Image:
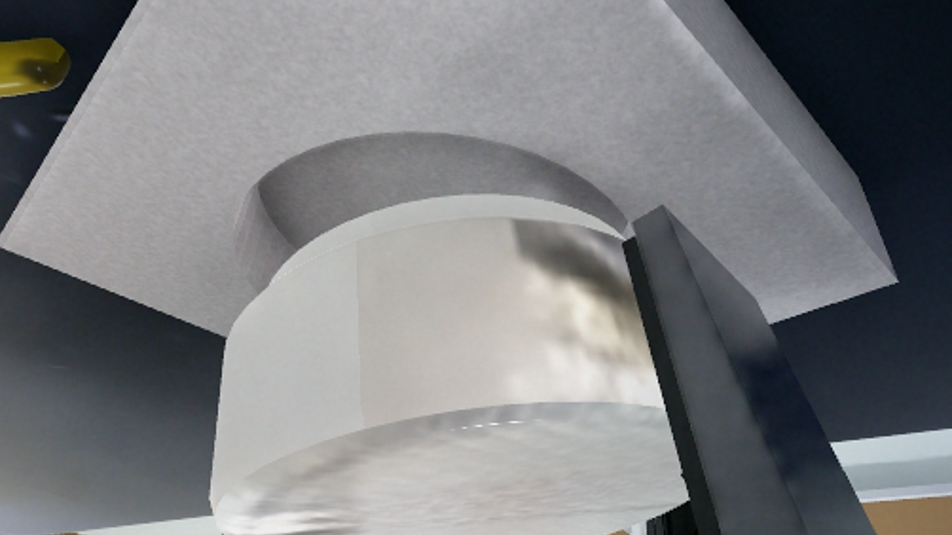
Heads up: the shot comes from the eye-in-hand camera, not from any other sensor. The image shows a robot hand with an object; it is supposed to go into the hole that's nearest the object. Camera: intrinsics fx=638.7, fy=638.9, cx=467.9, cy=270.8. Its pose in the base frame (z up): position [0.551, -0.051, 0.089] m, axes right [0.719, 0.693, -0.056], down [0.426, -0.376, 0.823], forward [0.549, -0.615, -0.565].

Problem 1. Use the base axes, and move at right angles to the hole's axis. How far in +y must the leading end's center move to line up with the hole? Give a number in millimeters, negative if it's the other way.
-6.4

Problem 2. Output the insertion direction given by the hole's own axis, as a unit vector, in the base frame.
[0.00, 0.00, -1.00]

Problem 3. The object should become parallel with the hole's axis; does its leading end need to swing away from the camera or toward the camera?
toward

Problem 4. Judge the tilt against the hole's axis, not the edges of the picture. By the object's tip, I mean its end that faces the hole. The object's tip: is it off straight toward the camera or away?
Away, by 2°.

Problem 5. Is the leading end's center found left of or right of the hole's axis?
right

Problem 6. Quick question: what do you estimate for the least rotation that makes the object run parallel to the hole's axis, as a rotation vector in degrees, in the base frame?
[7, -7, 0]

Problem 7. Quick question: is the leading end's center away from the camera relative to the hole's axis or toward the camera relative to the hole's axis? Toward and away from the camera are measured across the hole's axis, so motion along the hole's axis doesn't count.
toward

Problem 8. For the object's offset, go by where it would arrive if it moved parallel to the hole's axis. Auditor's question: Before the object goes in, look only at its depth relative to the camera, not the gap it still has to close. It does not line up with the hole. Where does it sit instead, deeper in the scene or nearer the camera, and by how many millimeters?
Nearer the camera, 5.1 mm

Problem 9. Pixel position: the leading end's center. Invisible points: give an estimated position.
(456, 321)

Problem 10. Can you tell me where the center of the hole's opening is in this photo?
(437, 279)

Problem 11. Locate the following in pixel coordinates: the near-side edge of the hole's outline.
(446, 133)

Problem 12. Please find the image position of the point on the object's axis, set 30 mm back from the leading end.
(479, 506)

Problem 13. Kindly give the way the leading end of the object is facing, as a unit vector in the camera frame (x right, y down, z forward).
[-0.12, -0.81, 0.57]

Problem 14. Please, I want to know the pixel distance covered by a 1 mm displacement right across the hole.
5.5

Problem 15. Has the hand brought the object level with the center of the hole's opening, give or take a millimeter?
no

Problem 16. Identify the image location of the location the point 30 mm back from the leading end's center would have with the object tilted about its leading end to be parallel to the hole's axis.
(442, 508)

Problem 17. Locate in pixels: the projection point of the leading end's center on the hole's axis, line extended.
(431, 334)

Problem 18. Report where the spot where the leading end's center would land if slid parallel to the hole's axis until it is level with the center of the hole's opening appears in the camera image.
(460, 265)

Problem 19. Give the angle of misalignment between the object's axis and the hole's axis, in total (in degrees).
10 degrees
